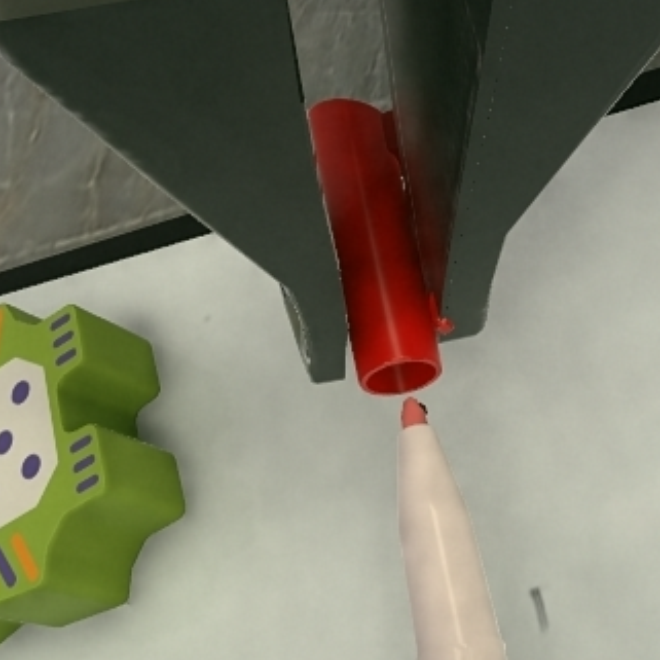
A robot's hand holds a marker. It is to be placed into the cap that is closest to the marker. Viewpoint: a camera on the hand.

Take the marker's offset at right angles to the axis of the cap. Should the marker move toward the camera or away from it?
away
